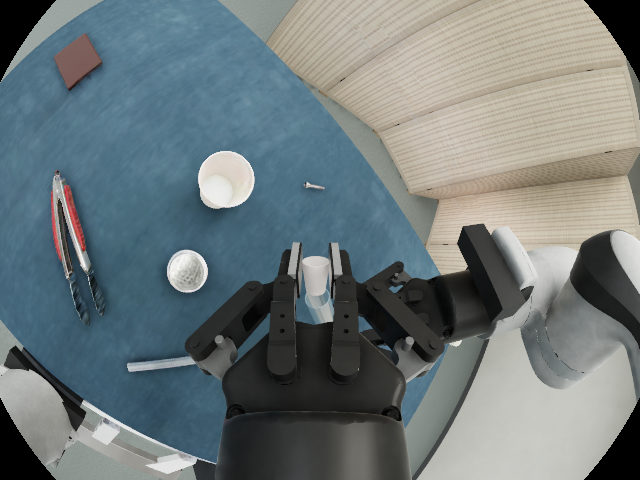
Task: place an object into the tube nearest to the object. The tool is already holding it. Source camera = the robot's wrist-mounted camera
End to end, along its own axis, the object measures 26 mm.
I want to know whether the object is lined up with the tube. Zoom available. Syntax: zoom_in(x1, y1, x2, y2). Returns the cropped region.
zoom_in(280, 230, 380, 330)
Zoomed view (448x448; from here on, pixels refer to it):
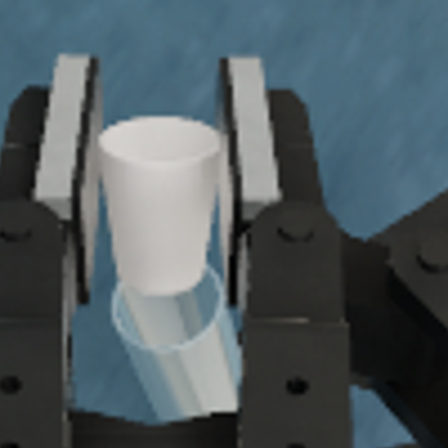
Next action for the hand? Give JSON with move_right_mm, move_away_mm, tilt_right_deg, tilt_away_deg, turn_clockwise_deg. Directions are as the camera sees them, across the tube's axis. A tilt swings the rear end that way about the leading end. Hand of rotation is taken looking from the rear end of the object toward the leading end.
{"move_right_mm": -0.4, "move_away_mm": 0.2, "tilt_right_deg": -17, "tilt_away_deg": -26, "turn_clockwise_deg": 0}
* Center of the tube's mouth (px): (166, 299)
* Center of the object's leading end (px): (160, 274)
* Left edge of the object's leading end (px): (116, 278)
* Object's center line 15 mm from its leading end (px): (160, 198)
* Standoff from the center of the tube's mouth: 8.9 mm
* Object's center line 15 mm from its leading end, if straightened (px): (143, 228)
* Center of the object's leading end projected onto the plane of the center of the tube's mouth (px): (168, 299)
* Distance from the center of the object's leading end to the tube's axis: 0.4 mm
